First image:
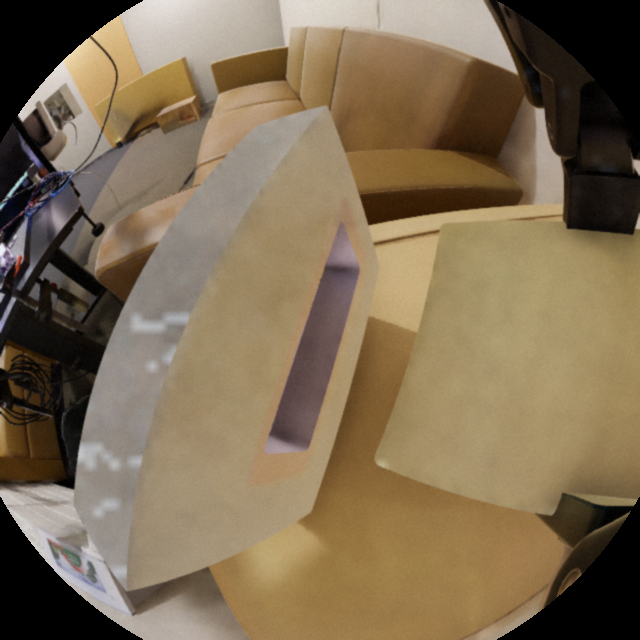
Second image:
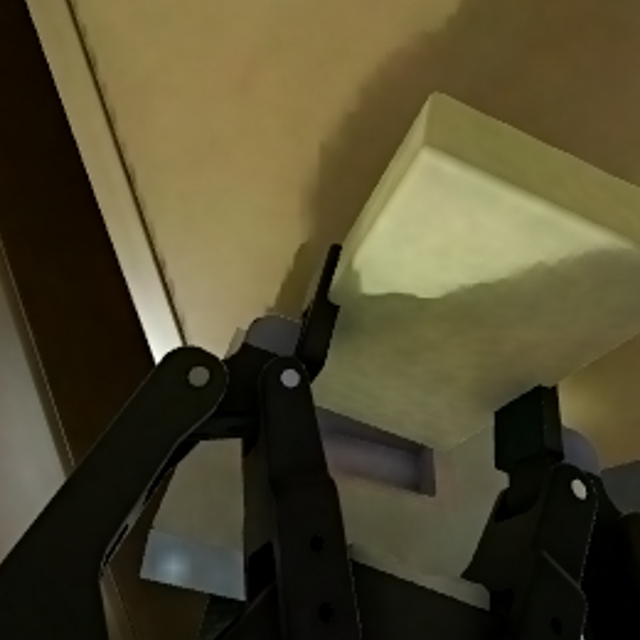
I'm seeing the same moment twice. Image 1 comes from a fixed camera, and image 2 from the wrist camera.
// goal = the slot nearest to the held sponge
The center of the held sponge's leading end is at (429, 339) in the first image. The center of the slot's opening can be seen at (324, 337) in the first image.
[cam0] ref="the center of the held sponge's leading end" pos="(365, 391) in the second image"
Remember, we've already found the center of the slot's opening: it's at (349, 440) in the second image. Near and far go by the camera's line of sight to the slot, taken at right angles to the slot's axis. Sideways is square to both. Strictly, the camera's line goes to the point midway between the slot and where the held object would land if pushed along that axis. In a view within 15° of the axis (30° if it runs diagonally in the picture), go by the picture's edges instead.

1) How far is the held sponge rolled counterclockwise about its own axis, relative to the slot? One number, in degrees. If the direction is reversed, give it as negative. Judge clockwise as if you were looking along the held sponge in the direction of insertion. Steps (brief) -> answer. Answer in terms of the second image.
Across its leading end, its midline runs from (280, 359) to (446, 422)
Matched to the slot, that would run from (279, 362) to (446, 419)
So it's rolled about 2° clockwise
Final answer: -2
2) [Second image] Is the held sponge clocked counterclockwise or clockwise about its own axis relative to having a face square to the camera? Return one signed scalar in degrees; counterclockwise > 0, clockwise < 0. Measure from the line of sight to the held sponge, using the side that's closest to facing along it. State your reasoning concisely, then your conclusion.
Across its leading end, its midline runs from (280, 359) to (446, 422)
Square to the camera, that would run from (306, 323) to (431, 467)
So it's rolled about 31° counterclockwise
Final answer: 31
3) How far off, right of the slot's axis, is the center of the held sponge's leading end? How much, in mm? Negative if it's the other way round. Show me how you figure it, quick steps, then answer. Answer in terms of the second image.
Leading end at (365, 391), slot at (349, 440)
Gap along the axis ≈ 30.9 mm
Pushed straight in, it lands at (341, 444)
Its miss has a component of 6.1 px left
Scale that way ≈ 2.57 px/mm
Offset = 6.1 / 2.57 = 2.4 mm
Final answer: -2.4
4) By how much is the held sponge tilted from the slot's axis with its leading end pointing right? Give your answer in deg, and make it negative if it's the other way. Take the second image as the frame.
-10
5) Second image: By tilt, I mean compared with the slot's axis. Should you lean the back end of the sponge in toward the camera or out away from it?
away
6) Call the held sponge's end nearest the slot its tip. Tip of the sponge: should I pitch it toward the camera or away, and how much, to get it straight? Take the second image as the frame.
Toward, 14°
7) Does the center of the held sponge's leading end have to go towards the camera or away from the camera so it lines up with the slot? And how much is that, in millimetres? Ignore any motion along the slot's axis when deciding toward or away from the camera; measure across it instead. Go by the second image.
Away, 3.3 mm
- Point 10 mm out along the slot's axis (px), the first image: (355, 342)
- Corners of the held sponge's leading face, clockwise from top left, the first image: (439, 221), (454, 268), (401, 462), (368, 462)
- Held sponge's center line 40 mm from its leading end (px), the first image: (575, 357)
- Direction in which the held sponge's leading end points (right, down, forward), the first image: [-0.73, -0.08, 0.68]
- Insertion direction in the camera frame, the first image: [-0.90, -0.12, 0.43]
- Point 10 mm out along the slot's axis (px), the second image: (357, 424)
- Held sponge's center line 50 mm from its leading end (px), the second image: (428, 327)
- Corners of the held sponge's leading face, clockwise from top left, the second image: (289, 331), (448, 393), (444, 454), (269, 389)
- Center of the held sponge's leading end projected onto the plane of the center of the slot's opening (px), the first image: (325, 324)
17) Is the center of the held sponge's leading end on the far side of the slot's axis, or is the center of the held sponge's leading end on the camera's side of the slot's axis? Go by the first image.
Camera's side
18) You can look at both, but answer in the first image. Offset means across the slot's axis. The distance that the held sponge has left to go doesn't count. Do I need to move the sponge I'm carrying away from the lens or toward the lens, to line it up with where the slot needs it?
I need to move it away from the lens.
